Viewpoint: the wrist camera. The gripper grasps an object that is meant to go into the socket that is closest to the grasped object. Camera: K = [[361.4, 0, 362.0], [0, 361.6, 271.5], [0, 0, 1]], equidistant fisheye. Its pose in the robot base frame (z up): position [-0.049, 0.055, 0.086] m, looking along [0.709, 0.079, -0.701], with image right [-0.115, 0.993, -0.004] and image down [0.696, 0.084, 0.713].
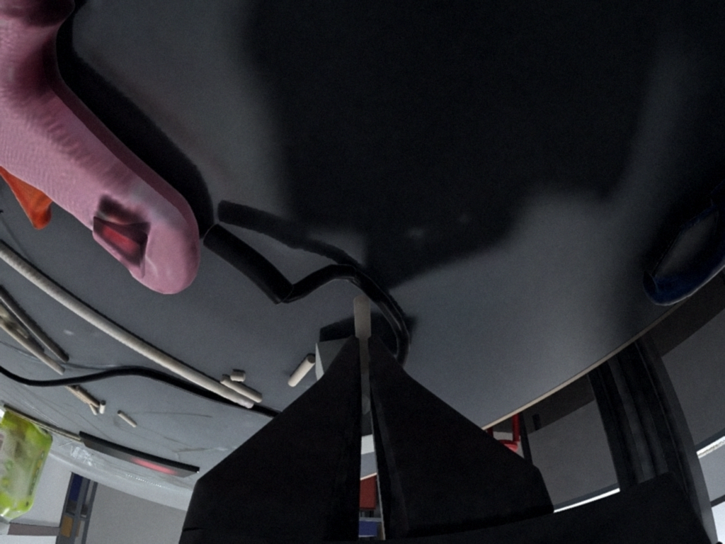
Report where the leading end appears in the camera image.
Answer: (364, 370)
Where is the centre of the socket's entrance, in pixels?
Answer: (358, 404)
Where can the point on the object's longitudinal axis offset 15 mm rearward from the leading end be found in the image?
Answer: (363, 334)
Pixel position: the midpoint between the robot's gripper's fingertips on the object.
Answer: (363, 350)
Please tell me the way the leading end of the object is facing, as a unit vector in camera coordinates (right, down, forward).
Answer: [0.04, 0.88, 0.47]
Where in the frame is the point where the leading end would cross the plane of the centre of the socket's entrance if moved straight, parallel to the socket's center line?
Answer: (358, 395)
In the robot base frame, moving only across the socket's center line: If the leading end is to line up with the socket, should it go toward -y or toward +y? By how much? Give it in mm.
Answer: 0.0 mm
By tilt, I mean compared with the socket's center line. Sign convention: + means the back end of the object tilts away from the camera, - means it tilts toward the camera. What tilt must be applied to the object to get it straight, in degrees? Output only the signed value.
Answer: -15
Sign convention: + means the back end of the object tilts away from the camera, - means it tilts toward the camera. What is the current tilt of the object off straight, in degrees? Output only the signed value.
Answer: +15
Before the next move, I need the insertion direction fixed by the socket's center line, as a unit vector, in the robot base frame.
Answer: [1.00, 0.00, 0.00]
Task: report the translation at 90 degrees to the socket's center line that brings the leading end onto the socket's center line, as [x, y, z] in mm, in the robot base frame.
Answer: [0.0, 0.0, 3.6]
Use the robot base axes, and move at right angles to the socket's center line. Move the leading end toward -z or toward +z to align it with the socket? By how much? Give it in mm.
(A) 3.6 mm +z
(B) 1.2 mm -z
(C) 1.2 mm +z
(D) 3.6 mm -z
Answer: A
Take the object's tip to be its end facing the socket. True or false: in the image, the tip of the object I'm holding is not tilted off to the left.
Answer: True
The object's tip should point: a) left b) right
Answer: a
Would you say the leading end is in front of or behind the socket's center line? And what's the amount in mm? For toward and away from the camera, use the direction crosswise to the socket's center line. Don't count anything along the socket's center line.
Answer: 3.5 mm behind
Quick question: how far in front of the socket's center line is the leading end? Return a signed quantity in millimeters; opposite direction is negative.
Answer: -3.5
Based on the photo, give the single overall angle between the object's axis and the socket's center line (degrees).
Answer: 19
